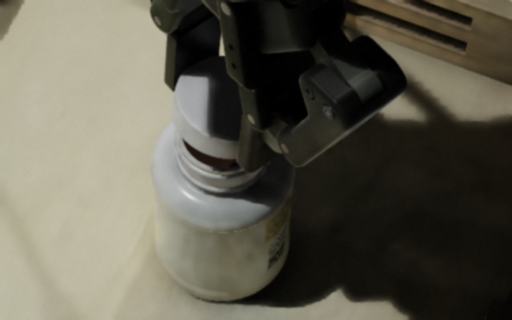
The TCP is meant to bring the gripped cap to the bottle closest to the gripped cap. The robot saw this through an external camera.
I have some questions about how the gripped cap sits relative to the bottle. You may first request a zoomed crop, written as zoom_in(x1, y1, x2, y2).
zoom_in(150, 50, 320, 220)
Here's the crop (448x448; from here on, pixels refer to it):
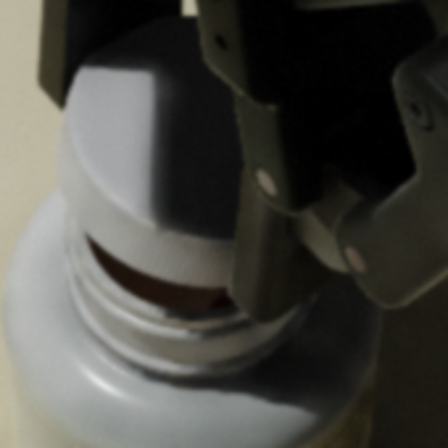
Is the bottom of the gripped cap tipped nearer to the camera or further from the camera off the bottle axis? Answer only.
nearer
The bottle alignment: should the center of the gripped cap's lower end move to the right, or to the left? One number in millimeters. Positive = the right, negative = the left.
-0.2
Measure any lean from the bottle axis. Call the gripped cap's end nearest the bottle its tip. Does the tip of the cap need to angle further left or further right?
Further right
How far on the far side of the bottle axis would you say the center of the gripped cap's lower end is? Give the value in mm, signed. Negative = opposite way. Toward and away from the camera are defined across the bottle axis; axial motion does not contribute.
+0.2
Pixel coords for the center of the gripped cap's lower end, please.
[194, 172]
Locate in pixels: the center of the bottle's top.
[193, 213]
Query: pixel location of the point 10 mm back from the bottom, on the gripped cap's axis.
[208, 129]
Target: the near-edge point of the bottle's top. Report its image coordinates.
[192, 321]
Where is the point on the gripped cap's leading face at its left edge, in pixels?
[53, 155]
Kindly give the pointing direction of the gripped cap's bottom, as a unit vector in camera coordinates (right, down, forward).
[-0.20, 0.58, 0.79]
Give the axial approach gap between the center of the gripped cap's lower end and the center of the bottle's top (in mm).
11.6
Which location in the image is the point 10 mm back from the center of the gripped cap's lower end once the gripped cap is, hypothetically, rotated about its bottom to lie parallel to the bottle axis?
[195, 137]
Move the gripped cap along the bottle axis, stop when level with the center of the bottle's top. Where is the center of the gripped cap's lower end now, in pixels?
[194, 212]
